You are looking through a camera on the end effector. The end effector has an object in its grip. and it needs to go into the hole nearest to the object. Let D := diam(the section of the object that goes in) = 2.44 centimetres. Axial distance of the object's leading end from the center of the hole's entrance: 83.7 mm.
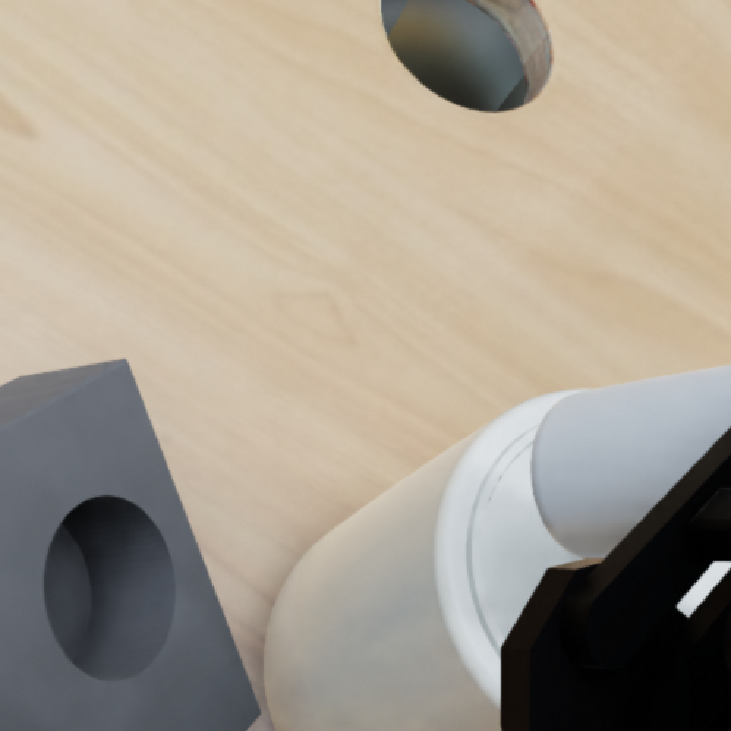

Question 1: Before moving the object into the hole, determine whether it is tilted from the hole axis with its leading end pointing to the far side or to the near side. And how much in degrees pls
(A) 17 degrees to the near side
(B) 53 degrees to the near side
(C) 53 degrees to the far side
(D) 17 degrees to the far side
D

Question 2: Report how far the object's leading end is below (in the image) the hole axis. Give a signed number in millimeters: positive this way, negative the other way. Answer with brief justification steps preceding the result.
Leading end at [582, 477], hole at [113, 587]
Gap along the axis ≈ 83.7 mm
Pushed straight in, it lands at [108, 533]
Its miss has a component of 54.1 px toward the top of the picture
Scale that way ≈ 6.16 px/mm
Offset = 54.1 / 6.16 = 8.8 mm
Answer: -8.8

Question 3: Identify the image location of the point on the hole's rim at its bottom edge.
[122, 680]

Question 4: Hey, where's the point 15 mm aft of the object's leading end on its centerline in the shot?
[667, 466]

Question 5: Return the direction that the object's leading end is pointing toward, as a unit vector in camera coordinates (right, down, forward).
[-0.80, 0.11, 0.59]

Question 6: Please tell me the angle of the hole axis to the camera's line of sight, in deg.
49 degrees

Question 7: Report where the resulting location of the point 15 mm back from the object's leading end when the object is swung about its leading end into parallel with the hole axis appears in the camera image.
[682, 466]
